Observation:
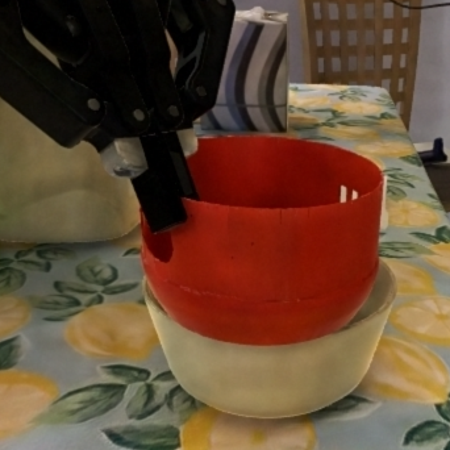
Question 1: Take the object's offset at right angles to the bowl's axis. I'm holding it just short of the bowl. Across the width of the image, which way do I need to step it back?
To the right.
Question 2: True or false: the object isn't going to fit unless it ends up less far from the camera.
False
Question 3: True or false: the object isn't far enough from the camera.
True
